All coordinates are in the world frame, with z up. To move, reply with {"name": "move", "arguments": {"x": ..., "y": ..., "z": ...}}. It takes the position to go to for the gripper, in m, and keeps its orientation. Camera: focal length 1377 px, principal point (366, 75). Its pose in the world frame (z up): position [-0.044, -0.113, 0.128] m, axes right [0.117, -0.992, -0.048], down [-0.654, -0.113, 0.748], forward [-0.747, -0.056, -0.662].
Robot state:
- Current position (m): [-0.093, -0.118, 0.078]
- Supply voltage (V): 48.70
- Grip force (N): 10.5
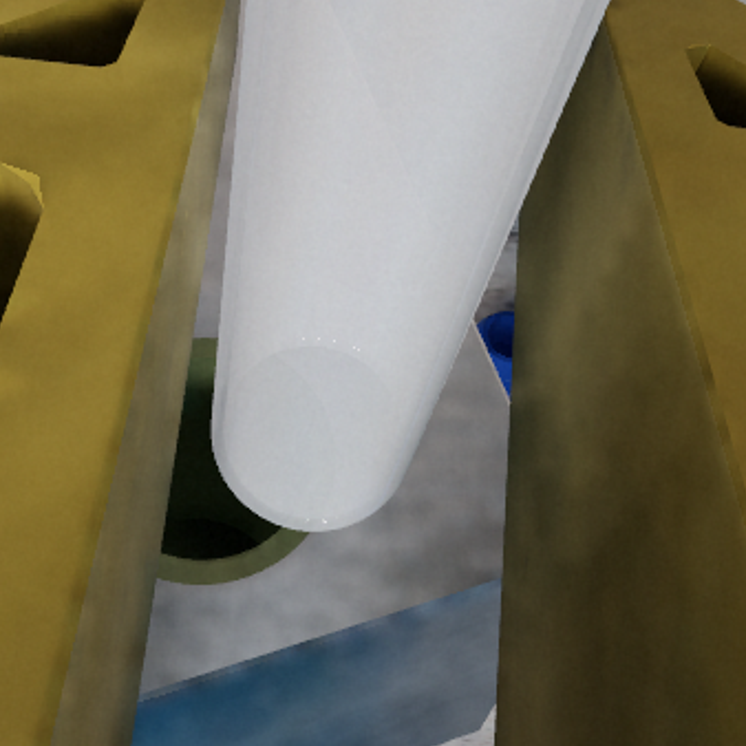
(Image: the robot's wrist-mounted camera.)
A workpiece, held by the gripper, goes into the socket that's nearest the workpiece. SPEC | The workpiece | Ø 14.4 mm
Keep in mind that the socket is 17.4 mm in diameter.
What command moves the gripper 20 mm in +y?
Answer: {"name": "move", "arguments": {"x": -0.093, "y": -0.098, "z": 0.078}}
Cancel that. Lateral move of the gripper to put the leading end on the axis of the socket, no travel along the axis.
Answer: {"name": "move", "arguments": {"x": -0.093, "y": -0.110, "z": 0.074}}
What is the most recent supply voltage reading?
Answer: 48.70 V
